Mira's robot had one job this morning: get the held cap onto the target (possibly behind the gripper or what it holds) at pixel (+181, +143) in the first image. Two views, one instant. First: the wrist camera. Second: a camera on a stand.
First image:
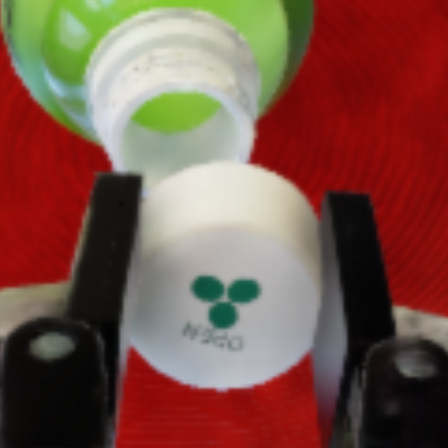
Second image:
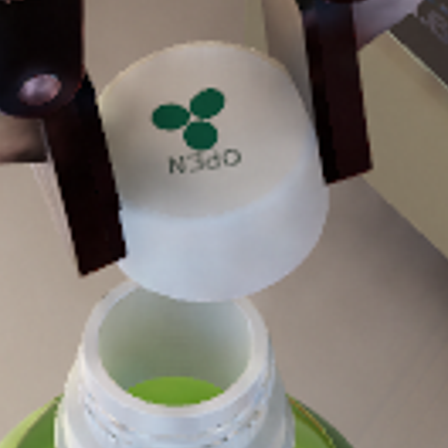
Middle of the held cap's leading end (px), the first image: [225, 242]
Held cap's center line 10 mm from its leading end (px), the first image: [224, 280]
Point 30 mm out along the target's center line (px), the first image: [196, 242]
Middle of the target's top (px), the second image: [175, 342]
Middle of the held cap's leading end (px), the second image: [213, 210]
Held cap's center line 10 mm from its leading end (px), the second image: [205, 165]
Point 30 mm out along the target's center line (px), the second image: [176, 203]
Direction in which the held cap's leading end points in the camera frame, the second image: [0.14, 0.52, 0.84]
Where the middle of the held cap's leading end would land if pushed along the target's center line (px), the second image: [211, 340]
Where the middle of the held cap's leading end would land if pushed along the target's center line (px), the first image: [208, 150]
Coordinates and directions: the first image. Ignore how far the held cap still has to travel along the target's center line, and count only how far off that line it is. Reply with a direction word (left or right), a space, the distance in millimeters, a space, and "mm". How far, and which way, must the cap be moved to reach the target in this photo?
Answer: left 4.3 mm
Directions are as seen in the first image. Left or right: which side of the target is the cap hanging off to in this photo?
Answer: right
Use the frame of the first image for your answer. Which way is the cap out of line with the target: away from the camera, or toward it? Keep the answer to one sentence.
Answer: It is out of line away from the camera.
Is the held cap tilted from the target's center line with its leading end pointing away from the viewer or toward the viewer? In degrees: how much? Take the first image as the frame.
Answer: 2° away
